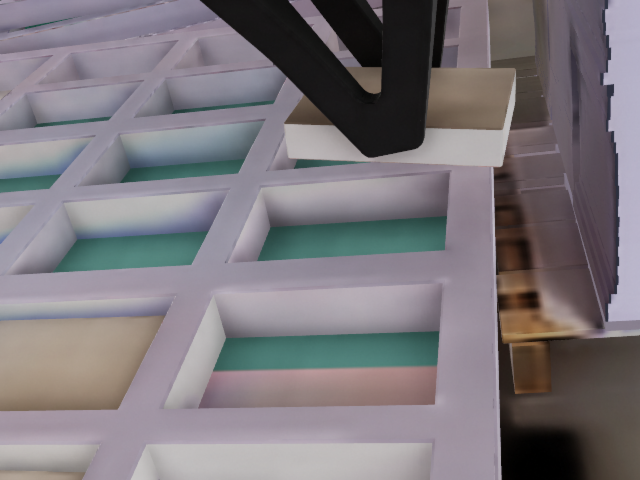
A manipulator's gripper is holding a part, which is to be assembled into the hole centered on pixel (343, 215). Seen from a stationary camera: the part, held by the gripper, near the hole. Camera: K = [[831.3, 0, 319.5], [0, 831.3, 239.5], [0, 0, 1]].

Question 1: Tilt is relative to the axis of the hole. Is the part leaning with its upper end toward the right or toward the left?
Its upper end is leaning toward the right.
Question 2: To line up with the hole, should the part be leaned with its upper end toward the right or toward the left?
Its upper end should be leaned toward the left.
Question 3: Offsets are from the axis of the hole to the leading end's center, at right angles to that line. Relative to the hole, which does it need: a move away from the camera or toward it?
toward
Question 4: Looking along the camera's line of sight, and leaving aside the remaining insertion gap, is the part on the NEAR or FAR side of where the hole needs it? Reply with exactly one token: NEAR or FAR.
FAR
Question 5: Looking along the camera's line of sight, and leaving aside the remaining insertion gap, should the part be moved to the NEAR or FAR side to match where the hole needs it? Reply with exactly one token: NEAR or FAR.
NEAR
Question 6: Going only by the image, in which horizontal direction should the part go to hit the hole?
Leftward
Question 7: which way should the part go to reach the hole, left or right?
left
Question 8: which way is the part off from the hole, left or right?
right
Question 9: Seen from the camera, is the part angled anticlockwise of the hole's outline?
No
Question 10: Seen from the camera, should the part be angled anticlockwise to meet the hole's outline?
Yes
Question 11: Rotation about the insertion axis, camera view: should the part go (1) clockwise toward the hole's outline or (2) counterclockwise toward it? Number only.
2
